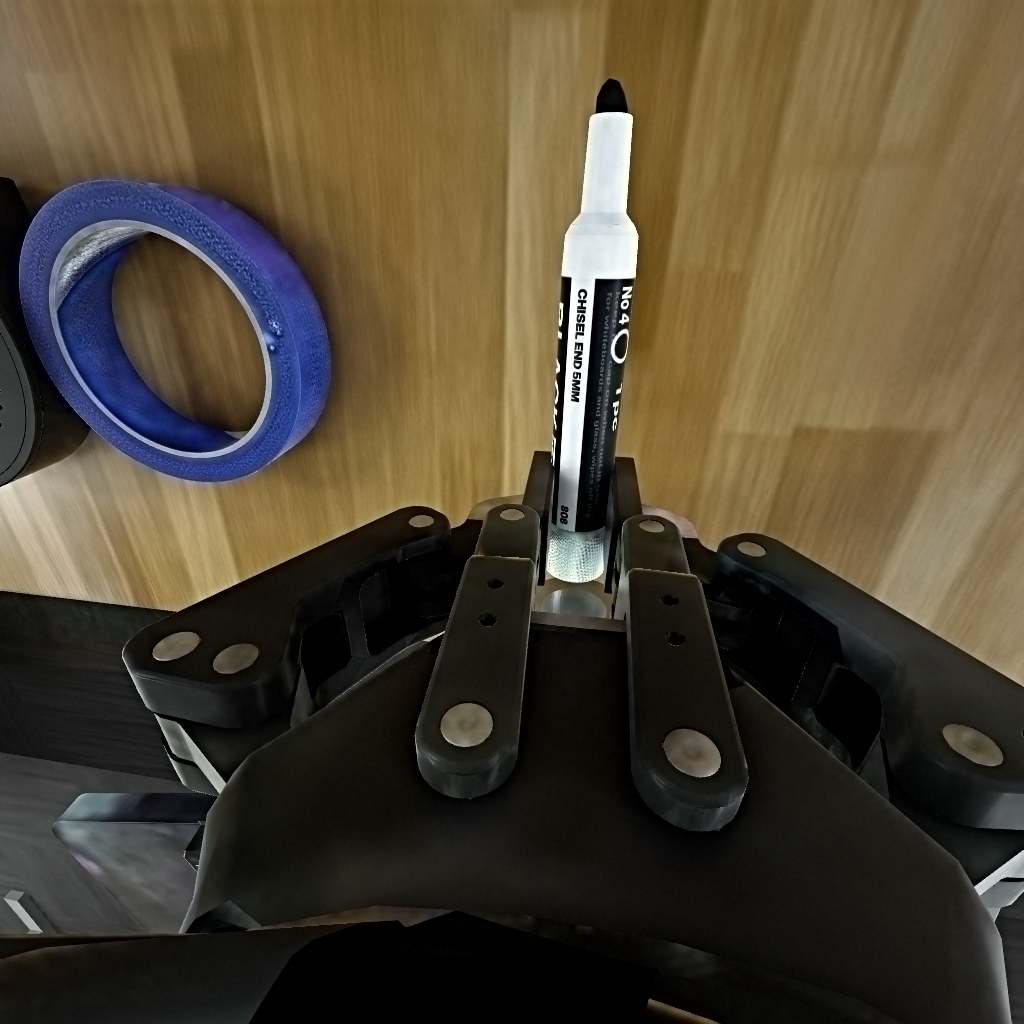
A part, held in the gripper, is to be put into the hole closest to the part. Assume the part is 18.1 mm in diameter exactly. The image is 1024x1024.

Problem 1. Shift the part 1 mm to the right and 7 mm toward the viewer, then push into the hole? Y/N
Yes. It's already straight, so go ahead.
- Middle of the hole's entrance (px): (573, 608)
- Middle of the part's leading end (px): (574, 565)
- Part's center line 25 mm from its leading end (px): (580, 492)
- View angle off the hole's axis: 51°
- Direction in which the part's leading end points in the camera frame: [-0.01, 0.88, 0.47]
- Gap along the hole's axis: 11 mm
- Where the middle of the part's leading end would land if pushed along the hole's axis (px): (572, 595)
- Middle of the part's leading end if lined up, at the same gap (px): (575, 578)
